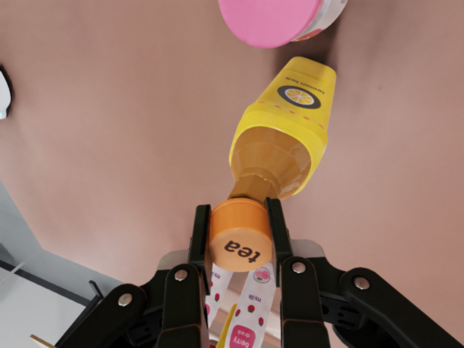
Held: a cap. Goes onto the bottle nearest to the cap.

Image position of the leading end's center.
x=239, y=219

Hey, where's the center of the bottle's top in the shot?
x=246, y=211

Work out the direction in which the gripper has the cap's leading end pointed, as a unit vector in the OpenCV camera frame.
[-0.01, -0.57, 0.82]

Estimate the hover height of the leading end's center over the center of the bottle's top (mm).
6.4 mm

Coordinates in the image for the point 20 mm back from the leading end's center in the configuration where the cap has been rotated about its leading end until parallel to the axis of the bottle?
x=224, y=249

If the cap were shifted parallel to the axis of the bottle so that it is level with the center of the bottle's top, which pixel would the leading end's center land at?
x=243, y=211

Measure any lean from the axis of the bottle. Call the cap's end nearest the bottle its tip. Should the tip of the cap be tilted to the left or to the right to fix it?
The tip should be tilted to the right.

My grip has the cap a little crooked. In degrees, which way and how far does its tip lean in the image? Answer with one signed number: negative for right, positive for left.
20°

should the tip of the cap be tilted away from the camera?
no

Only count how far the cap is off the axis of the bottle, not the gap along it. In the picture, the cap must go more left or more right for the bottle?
More right

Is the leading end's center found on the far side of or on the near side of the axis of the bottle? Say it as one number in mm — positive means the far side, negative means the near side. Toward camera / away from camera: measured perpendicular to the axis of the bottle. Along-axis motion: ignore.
1.0

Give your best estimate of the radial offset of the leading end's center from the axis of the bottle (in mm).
1.8 mm
